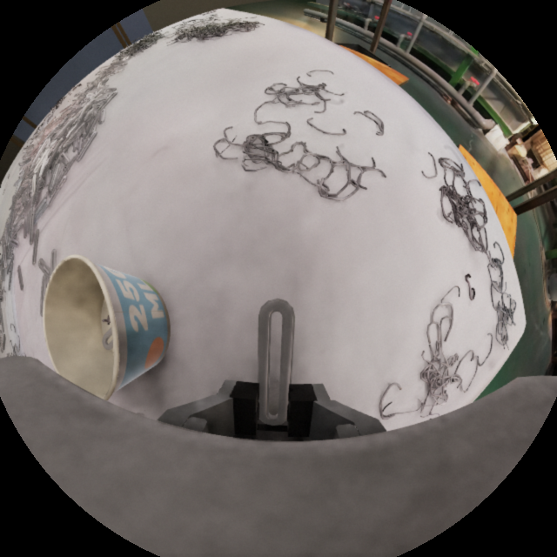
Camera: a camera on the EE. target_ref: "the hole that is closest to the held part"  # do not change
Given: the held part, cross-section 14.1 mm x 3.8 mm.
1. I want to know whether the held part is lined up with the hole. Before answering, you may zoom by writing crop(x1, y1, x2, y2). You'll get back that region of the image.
crop(210, 330, 340, 460)
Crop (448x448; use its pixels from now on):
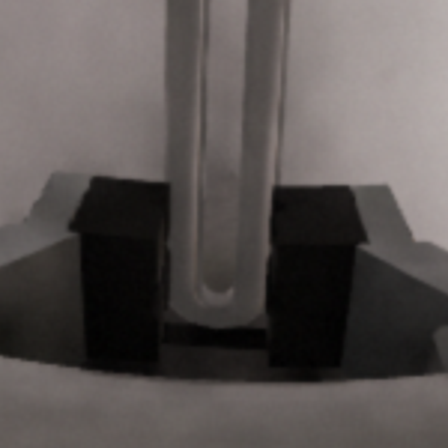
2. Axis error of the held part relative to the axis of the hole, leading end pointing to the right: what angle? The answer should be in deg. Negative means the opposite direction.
0
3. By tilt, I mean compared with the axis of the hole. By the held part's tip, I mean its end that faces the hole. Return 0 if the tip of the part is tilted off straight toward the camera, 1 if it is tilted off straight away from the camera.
1
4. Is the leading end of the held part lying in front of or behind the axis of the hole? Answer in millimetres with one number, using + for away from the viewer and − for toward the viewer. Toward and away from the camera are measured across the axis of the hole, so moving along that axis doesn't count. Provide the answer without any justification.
2.7
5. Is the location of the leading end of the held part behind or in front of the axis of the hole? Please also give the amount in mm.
2.7 mm behind
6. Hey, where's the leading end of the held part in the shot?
[216, 324]
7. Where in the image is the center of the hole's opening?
[215, 336]
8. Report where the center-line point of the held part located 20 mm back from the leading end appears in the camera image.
[221, 207]
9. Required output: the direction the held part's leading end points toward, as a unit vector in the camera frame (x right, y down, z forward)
[-0.04, 1.00, 0.01]
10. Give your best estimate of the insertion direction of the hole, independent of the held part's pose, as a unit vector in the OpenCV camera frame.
[-0.04, 0.99, -0.10]
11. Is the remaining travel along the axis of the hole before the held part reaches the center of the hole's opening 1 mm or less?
Yes
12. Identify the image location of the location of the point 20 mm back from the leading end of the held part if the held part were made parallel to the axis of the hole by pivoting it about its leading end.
[222, 199]
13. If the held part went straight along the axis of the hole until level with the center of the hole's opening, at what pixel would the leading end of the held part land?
[216, 326]
